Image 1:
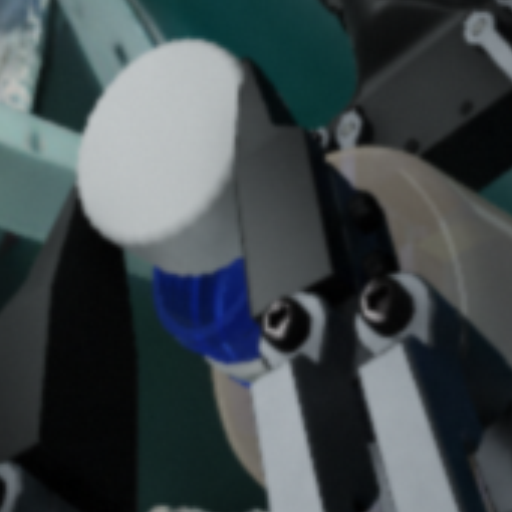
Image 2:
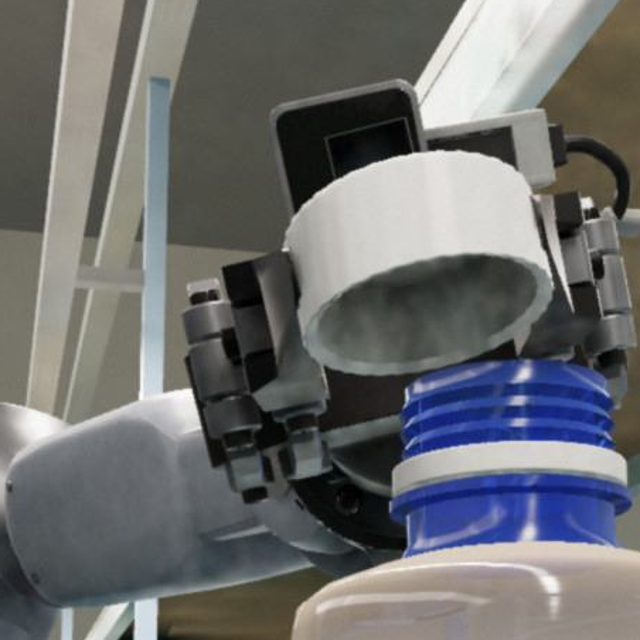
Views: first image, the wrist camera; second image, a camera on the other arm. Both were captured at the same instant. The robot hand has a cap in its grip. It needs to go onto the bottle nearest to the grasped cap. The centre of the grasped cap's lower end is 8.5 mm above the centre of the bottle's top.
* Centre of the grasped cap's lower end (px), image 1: (208, 169)
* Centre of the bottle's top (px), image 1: (207, 252)
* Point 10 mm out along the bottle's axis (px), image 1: (165, 232)
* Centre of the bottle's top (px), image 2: (506, 389)
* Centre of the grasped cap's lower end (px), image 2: (429, 319)
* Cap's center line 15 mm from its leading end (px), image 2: (407, 221)
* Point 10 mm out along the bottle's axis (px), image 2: (504, 321)
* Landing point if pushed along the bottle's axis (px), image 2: (430, 378)
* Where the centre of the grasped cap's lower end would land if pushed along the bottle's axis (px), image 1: (243, 187)
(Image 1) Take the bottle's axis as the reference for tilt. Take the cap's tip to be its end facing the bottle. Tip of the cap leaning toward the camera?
No
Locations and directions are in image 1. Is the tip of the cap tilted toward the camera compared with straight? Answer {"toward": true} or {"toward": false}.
{"toward": false}
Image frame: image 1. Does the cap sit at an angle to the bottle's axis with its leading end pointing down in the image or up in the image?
Down
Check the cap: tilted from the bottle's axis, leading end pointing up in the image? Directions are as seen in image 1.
No
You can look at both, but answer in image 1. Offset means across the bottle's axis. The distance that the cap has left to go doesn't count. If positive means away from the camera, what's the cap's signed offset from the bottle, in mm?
-2 mm
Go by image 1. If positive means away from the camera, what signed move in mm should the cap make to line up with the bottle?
+2 mm
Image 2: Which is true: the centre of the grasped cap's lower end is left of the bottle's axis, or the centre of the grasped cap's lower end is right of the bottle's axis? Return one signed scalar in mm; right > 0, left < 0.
-11
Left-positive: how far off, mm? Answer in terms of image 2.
11 mm
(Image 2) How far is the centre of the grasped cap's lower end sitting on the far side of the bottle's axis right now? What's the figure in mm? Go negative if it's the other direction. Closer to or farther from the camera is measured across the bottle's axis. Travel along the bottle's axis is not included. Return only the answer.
-7
